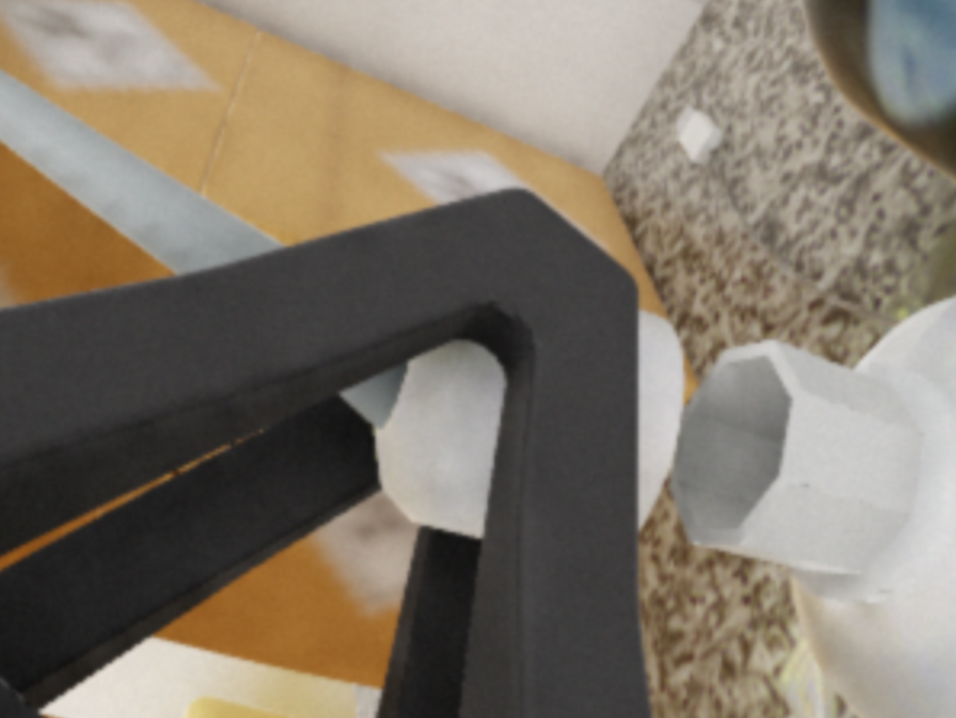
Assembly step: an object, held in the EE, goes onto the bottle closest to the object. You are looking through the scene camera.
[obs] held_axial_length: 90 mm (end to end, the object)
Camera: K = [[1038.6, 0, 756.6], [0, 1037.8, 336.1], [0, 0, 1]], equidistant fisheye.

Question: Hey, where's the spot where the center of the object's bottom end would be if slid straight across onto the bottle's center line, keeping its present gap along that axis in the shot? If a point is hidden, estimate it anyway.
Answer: [686, 428]

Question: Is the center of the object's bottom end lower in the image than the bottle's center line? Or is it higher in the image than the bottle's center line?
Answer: lower

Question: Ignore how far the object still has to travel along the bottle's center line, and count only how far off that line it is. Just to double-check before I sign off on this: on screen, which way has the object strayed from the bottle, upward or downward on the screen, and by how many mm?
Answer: Downward, 2.7 mm

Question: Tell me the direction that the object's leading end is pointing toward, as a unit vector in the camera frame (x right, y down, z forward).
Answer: [0.82, 0.29, 0.49]

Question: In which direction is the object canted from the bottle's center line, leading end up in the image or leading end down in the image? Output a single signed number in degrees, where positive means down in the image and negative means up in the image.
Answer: -2

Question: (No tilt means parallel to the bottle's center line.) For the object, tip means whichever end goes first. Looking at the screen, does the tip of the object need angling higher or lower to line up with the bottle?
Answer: Lower

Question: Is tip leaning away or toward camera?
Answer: toward

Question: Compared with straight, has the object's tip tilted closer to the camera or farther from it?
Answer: Closer to the camera.

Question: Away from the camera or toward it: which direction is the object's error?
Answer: Away from the camera.

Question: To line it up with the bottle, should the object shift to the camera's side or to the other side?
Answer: the camera's side

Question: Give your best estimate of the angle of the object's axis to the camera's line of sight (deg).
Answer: 66°

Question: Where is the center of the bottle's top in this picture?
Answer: [731, 443]

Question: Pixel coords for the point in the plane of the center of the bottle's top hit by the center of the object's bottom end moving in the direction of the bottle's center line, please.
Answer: [660, 451]
